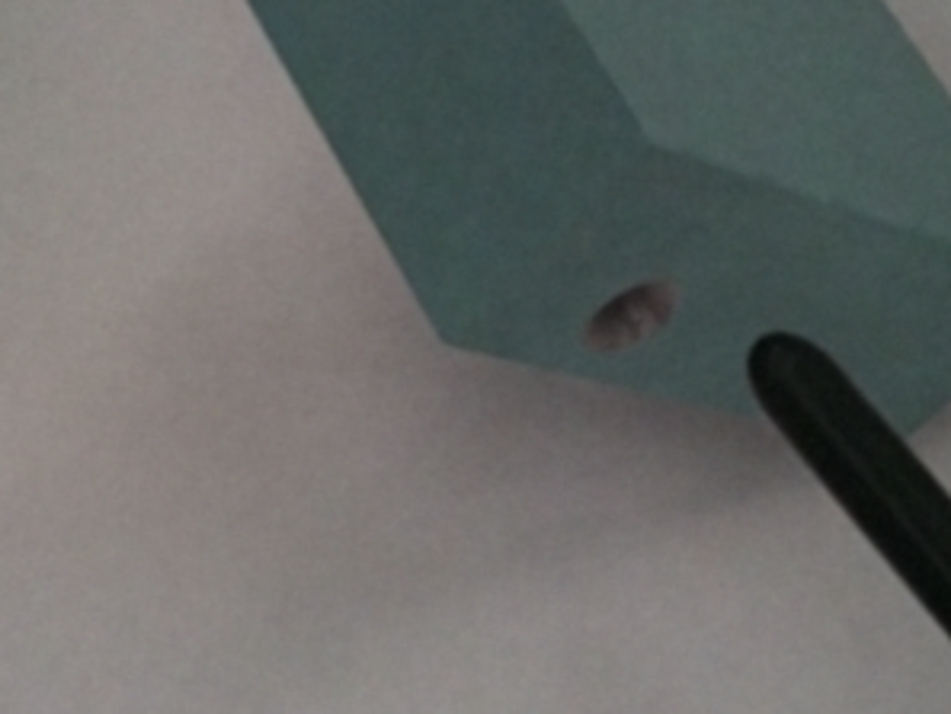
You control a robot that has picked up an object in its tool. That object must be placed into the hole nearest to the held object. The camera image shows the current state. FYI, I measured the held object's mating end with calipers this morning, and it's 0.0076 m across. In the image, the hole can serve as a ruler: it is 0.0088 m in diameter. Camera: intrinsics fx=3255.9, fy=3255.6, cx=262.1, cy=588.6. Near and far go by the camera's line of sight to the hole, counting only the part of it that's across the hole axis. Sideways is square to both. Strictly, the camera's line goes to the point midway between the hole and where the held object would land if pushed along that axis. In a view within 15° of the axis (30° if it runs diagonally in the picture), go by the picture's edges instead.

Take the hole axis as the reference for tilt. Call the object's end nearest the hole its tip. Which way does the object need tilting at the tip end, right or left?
Right

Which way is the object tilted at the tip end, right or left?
Left

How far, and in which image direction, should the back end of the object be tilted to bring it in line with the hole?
7° to the left

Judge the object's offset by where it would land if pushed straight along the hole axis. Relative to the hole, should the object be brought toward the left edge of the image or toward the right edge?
It should be brought toward the left edge.

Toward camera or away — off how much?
5.1 mm toward the camera.

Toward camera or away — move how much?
5.1 mm away from the camera.

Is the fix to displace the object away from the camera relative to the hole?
Yes
